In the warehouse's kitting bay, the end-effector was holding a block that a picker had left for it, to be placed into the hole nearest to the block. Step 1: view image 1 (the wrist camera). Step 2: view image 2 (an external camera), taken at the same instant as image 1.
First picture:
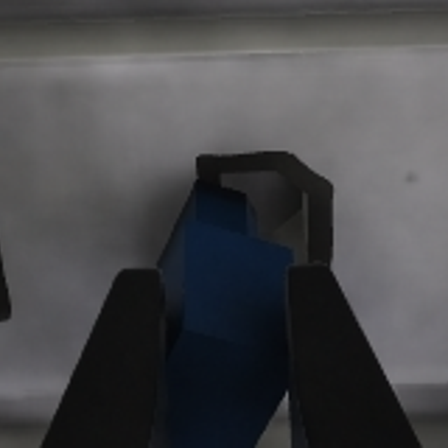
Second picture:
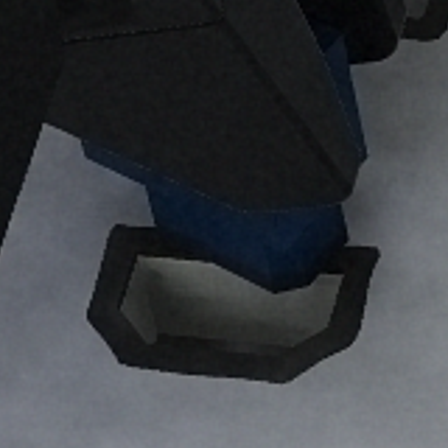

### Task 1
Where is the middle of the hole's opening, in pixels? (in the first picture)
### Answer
(265, 235)
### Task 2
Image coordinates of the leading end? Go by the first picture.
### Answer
(203, 242)
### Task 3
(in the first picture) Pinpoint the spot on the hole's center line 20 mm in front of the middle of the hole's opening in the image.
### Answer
(272, 365)
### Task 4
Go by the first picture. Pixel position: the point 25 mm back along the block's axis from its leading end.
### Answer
(204, 412)
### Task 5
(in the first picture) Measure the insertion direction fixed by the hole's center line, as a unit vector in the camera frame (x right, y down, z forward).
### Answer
[0.00, -0.52, 0.85]
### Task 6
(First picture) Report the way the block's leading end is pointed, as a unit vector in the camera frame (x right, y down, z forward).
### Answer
[-0.01, -0.52, 0.86]
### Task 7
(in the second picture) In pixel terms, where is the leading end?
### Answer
(244, 233)
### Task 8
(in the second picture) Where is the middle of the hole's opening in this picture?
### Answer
(226, 303)
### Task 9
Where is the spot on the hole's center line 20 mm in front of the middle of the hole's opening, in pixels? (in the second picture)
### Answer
(188, 149)
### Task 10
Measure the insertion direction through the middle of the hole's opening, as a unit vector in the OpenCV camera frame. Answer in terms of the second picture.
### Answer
[0.11, 0.66, 0.75]
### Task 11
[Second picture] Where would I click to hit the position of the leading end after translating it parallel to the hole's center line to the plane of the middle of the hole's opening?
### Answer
(245, 239)
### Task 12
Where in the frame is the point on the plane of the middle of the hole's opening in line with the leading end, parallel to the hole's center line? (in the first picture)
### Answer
(203, 237)
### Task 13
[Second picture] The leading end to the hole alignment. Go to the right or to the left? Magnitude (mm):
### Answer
left, 2.9 mm
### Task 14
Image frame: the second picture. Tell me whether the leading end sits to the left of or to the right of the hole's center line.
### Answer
right
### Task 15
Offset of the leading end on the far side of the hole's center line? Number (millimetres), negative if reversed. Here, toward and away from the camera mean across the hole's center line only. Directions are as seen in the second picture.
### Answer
6.5
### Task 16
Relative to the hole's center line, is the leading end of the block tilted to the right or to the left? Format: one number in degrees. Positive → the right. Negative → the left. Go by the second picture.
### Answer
0.0
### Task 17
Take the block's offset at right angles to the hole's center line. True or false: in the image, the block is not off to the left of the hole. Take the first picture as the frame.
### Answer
False
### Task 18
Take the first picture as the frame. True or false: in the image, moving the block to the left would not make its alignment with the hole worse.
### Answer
False
